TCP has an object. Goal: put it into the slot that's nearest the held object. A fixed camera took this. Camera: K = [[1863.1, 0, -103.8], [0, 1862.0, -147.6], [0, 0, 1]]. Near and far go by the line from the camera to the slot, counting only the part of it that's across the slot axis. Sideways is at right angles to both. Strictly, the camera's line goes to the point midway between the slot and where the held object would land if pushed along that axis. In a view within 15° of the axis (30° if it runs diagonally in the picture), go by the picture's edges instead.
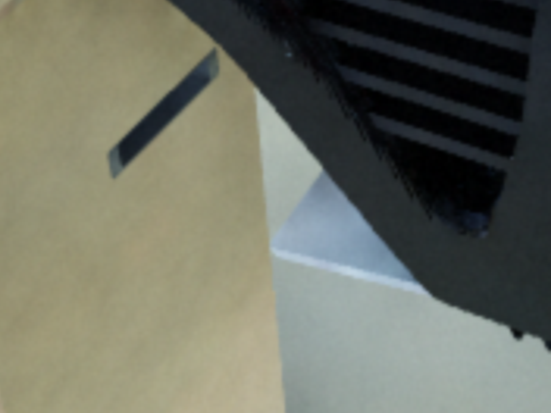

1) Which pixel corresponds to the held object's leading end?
(301, 205)
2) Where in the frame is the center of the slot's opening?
(165, 112)
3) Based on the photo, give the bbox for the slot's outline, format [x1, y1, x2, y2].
[117, 57, 210, 169]
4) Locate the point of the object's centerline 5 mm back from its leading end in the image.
(343, 215)
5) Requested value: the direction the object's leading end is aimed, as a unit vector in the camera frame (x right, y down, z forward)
[-0.63, -0.04, 0.77]
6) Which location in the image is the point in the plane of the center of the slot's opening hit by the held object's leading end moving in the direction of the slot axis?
(180, 138)
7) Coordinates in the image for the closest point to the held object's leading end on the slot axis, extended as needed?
(288, 180)
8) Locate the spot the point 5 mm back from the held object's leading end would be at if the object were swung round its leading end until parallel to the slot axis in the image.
(344, 229)
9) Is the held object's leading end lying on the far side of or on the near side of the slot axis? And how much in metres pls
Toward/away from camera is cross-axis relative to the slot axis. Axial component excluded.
far side, 0.006 m
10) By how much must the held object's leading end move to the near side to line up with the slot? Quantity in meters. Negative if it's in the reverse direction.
0.006
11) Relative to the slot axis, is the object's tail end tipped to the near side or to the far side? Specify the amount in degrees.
near side, 15 deg
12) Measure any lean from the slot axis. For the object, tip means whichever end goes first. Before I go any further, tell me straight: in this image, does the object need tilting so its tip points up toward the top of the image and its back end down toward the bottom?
Yes
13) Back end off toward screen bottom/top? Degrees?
Toward screen top, 13°
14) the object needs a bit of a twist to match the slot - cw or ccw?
cw
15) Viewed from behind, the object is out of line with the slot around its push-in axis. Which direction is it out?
Counterclockwise
